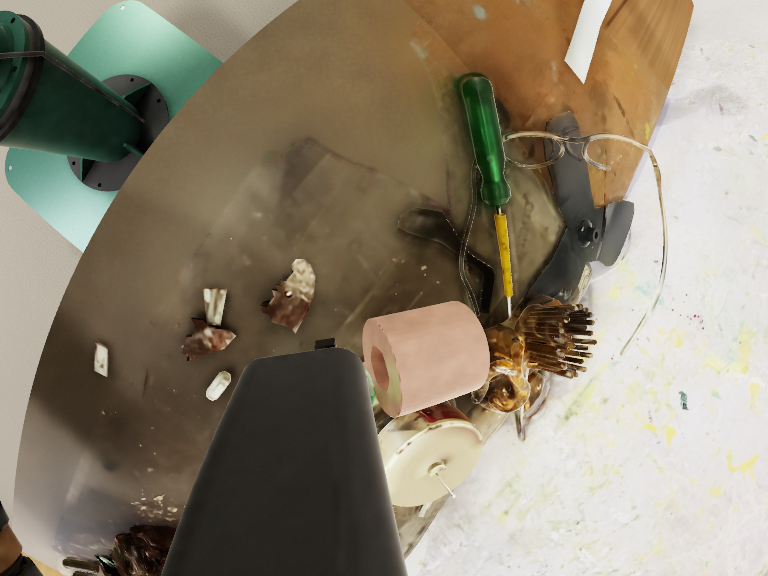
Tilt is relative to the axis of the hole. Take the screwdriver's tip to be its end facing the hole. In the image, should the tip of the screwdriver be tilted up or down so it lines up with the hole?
down
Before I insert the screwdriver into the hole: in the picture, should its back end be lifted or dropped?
Lifted
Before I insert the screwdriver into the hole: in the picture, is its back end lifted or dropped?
Dropped
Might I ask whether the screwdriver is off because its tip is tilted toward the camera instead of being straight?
Yes
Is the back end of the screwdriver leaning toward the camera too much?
No
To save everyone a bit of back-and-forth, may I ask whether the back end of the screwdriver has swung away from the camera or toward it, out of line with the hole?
Away
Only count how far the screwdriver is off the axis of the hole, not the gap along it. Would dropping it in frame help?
No
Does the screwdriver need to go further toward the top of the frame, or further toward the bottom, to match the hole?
Further toward the top
